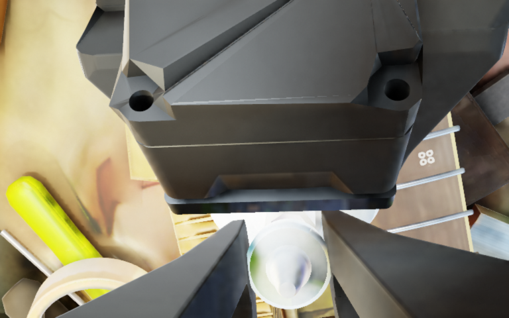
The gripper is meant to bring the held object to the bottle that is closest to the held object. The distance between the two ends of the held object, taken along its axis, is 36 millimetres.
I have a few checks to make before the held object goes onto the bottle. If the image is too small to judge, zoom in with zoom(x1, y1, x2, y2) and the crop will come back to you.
zoom(180, 118, 380, 318)
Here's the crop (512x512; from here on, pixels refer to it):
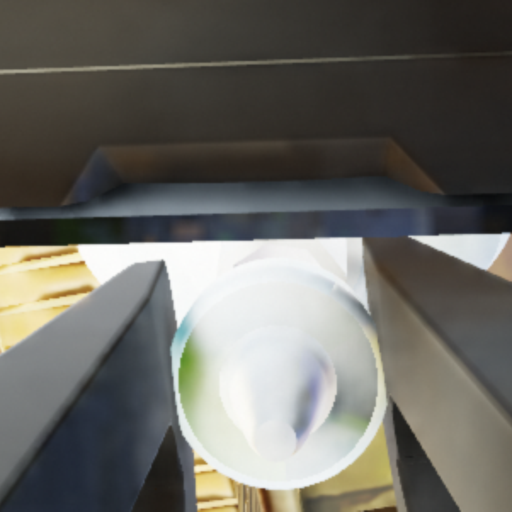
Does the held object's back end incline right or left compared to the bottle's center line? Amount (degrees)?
0°
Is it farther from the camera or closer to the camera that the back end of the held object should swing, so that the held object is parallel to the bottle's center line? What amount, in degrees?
farther, 23°
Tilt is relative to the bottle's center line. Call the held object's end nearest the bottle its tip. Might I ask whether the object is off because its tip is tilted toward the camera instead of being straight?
No
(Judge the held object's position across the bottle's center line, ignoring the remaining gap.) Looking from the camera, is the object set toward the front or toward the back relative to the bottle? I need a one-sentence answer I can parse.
It is set toward the front.
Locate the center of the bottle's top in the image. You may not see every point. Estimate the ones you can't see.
[279, 289]
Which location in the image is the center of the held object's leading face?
[278, 360]
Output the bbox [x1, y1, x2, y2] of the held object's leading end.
[176, 258, 381, 464]
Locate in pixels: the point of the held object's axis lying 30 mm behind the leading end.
[276, 425]
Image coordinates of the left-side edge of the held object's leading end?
[175, 355]
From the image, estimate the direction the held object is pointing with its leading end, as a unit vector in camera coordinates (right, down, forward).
[0.06, 0.04, 1.00]
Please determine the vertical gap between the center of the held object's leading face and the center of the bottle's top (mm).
16.8 mm
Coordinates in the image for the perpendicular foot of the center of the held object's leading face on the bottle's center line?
[275, 387]
